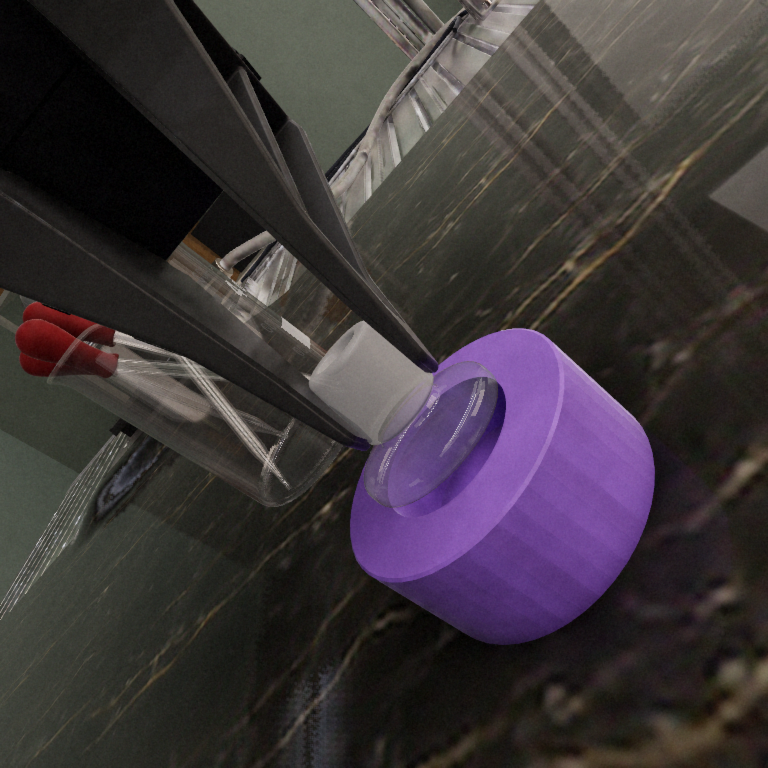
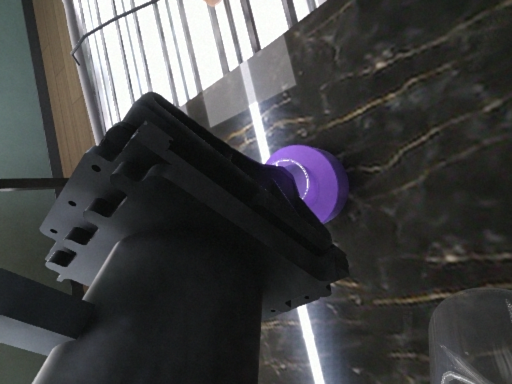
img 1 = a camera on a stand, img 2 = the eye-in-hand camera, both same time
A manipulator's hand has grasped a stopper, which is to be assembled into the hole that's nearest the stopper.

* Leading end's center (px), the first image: (438, 440)
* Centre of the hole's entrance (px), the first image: (443, 444)
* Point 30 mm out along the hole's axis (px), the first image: (346, 371)
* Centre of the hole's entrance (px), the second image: (294, 188)
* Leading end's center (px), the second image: (286, 182)
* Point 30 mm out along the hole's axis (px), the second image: (276, 190)
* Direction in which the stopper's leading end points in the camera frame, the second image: [0.51, -0.19, 0.84]
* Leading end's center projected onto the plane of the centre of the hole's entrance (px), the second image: (289, 182)
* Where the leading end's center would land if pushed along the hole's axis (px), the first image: (454, 452)
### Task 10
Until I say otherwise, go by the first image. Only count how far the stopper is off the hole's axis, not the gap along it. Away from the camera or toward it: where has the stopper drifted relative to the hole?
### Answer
Toward it
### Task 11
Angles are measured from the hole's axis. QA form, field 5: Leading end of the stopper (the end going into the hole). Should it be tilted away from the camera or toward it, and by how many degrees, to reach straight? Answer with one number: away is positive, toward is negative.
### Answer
7°
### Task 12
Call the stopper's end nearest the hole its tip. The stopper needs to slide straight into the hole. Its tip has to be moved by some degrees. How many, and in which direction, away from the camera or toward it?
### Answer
7 degrees, away from the camera.
